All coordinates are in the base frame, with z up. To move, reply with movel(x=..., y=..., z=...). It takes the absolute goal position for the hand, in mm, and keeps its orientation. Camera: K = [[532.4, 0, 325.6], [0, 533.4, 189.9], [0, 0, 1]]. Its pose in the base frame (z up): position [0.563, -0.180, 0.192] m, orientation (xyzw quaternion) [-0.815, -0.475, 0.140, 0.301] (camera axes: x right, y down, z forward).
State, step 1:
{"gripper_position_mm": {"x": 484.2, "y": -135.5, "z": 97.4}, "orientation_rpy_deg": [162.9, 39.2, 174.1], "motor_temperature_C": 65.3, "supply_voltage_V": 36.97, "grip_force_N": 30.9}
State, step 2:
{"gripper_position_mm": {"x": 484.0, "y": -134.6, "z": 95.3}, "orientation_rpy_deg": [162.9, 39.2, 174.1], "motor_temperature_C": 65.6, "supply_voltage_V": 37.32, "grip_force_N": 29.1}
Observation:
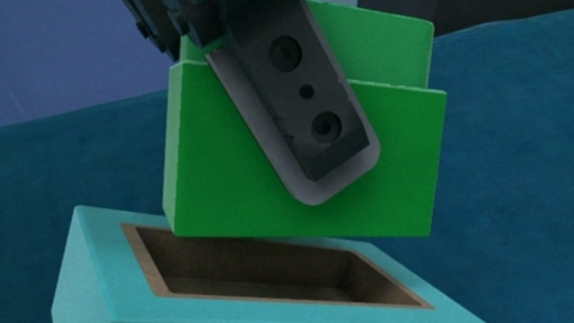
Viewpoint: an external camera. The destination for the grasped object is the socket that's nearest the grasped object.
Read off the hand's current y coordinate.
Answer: -134.6 mm

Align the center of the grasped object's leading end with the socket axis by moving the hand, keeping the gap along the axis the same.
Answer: movel(x=487.8, y=-136.3, z=98.7)

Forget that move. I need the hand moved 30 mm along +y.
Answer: movel(x=484.0, y=-104.6, z=95.3)

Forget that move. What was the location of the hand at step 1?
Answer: {"x": 484.2, "y": -135.5, "z": 97.4}
